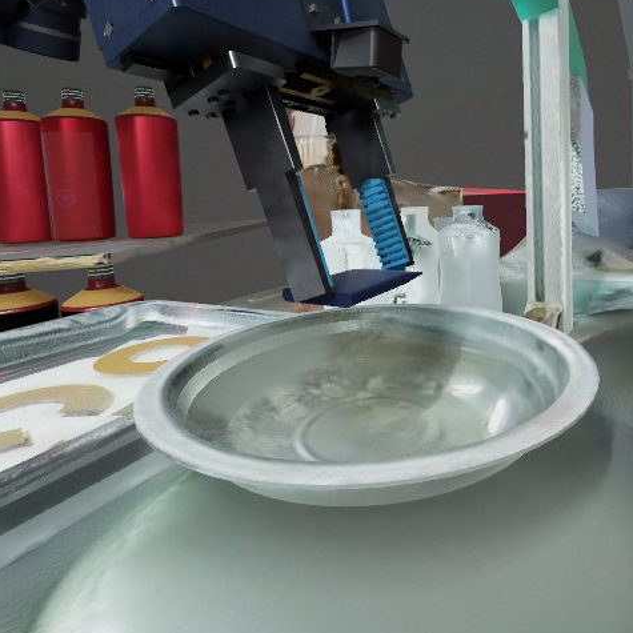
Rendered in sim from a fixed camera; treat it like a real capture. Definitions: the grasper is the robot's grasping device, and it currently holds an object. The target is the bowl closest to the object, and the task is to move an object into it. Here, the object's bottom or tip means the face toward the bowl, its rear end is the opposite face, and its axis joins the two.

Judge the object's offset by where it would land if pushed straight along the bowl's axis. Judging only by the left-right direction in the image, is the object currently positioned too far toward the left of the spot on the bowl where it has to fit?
Yes
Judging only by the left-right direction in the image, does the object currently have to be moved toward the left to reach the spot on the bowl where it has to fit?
No
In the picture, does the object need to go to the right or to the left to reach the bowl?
It needs to go to the right.
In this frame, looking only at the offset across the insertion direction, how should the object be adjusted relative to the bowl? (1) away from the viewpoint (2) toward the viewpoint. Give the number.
1
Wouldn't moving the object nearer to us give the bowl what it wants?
No
